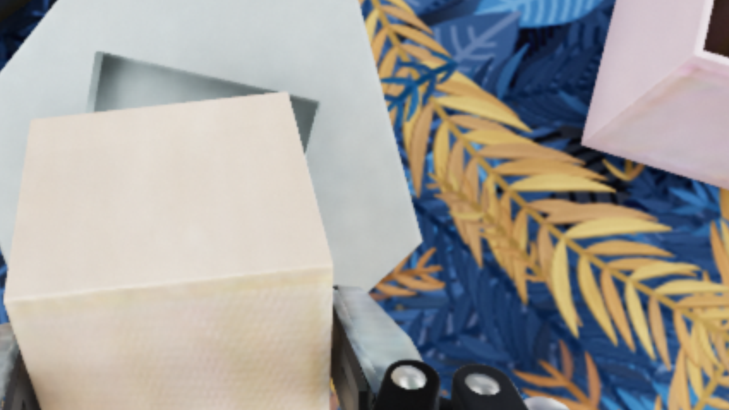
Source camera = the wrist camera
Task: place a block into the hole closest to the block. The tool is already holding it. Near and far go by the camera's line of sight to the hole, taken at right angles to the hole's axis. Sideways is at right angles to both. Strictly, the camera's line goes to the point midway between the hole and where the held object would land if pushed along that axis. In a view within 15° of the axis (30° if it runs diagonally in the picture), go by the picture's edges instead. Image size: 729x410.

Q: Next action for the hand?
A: Swing the block's tail end 20.3° left and 17.1° toward the camera, pivoting on its leading end. Turn it 16.1° clockwise, as seen from its tail end. Then slide it straight in.
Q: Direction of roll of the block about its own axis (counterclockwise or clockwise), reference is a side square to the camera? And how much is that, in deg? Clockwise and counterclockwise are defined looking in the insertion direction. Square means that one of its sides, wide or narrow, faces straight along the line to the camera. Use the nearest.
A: counterclockwise, 3.4°
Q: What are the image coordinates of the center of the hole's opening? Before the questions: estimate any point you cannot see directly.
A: (184, 186)
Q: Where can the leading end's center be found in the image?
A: (172, 204)
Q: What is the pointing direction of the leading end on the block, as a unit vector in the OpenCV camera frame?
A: [-0.06, -0.66, 0.74]
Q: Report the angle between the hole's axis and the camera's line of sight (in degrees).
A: 16.1°
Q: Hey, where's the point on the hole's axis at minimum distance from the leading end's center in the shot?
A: (173, 205)
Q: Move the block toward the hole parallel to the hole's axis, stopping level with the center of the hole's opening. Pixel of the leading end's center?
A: (183, 185)
